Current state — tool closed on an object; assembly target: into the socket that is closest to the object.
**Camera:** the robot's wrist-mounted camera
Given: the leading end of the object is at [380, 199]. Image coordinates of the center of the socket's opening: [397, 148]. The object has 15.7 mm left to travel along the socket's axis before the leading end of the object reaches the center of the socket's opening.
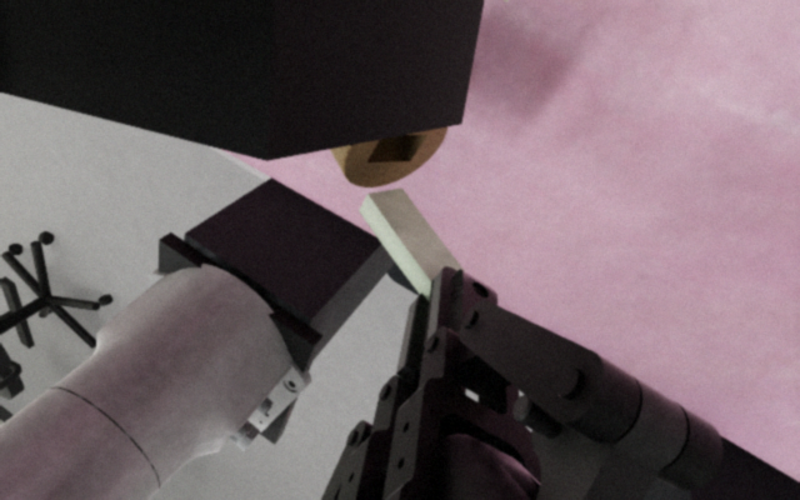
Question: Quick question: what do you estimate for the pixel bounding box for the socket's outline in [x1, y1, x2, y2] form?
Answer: [366, 134, 427, 162]
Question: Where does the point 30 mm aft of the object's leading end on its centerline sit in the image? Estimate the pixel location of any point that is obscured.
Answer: [423, 253]
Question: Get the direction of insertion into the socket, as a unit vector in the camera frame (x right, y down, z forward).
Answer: [-0.47, -0.80, 0.37]
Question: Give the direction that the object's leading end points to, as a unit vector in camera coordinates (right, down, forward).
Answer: [-0.56, -0.74, 0.38]
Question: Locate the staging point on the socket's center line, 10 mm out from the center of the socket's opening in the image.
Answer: [408, 166]
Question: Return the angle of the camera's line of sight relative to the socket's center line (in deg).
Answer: 58°
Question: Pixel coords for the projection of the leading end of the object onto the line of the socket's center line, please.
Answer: [415, 177]
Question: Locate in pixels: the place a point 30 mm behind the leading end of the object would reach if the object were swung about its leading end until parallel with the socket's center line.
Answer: [415, 258]
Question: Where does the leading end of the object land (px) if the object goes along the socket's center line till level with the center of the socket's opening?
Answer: [363, 170]
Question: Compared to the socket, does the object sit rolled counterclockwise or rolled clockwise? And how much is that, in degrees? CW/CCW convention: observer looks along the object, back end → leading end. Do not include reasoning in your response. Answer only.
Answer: clockwise, 1°
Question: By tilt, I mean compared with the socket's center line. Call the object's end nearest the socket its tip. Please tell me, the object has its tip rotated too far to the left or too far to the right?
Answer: Too far to the left.
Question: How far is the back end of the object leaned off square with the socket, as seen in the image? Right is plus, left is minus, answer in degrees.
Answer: 7°
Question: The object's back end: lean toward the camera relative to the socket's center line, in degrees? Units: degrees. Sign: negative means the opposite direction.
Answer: 0
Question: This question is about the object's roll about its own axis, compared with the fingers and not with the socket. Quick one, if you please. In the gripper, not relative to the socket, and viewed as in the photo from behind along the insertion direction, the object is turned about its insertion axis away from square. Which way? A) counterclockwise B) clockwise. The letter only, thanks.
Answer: A
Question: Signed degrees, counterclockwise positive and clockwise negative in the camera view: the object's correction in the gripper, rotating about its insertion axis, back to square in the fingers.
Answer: -9°
